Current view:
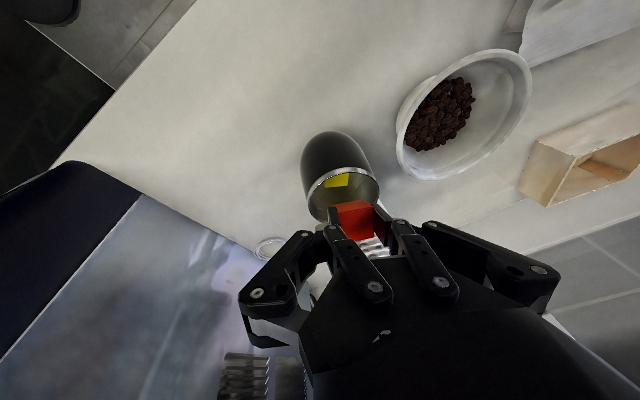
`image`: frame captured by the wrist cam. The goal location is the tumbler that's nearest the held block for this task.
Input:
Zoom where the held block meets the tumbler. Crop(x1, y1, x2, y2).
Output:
crop(270, 140, 400, 270)
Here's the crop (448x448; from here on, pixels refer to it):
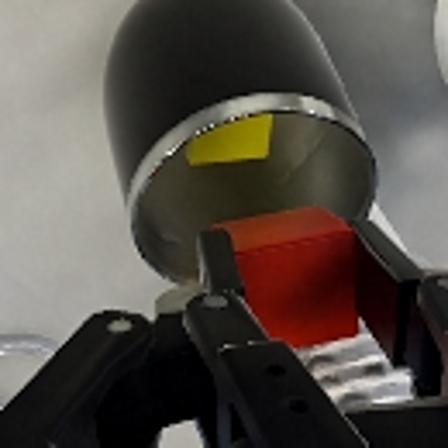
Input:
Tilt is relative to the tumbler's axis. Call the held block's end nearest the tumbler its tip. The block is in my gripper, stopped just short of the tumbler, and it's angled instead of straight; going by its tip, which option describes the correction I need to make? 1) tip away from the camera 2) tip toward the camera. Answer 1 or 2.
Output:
2
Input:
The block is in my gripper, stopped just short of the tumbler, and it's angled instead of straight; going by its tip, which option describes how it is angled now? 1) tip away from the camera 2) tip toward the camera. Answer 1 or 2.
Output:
1
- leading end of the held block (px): (266, 258)
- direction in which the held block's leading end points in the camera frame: [-0.04, -0.25, 0.97]
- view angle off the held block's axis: 22 deg
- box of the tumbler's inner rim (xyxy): [136, 112, 373, 290]
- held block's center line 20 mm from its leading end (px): (279, 281)
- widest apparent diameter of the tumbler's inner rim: 244 px
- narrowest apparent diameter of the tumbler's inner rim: 169 px
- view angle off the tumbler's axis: 46 deg
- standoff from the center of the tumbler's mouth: 11.6 mm
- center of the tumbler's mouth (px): (255, 212)
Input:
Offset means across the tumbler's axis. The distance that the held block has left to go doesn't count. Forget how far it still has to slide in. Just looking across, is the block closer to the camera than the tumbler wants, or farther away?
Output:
farther away
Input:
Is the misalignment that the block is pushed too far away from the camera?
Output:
Yes
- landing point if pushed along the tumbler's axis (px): (257, 232)
